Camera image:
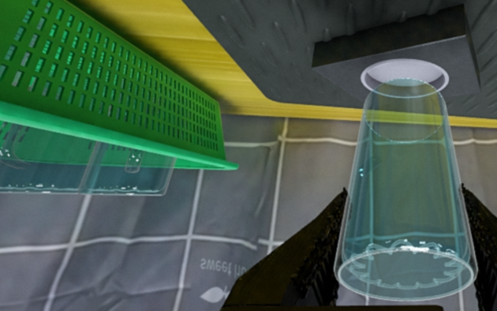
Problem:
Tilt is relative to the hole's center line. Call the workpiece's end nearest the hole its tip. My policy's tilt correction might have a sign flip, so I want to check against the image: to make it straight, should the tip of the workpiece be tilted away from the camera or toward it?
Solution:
The tip should be tilted toward the camera.
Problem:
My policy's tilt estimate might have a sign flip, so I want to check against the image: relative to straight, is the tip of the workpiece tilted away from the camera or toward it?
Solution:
The tip is tilted away from the camera.
